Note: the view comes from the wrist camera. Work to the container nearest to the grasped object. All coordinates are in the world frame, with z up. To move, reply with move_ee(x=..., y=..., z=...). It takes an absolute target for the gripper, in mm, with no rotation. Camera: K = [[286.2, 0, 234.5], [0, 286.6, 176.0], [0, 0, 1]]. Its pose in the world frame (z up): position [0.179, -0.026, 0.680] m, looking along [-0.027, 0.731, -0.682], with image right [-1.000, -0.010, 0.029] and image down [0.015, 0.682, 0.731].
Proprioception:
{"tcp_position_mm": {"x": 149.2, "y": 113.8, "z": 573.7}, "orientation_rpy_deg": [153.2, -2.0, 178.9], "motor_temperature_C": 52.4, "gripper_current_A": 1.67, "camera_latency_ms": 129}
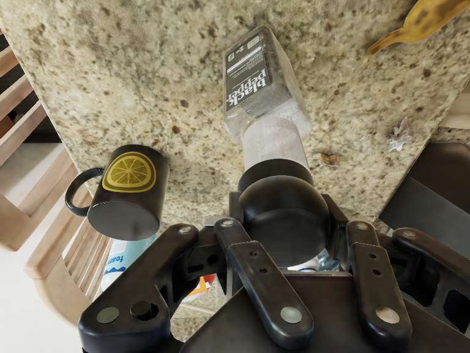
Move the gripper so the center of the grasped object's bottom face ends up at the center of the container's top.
move_ee(x=146.5, y=113.1, z=567.6)
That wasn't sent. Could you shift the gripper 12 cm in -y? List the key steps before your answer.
Now at {"x": 149.2, "y": 113.8, "z": 573.7}
Move by {"x": 0.0, "y": -120.0, "z": 0.0}
x: 149.2 + 0.0 = 149.2
y: 113.8 - 120.0 = -6.2
z: 573.7 + 0.0 = 573.7
=> move_ee(x=149.2, y=-6.2, z=573.7)
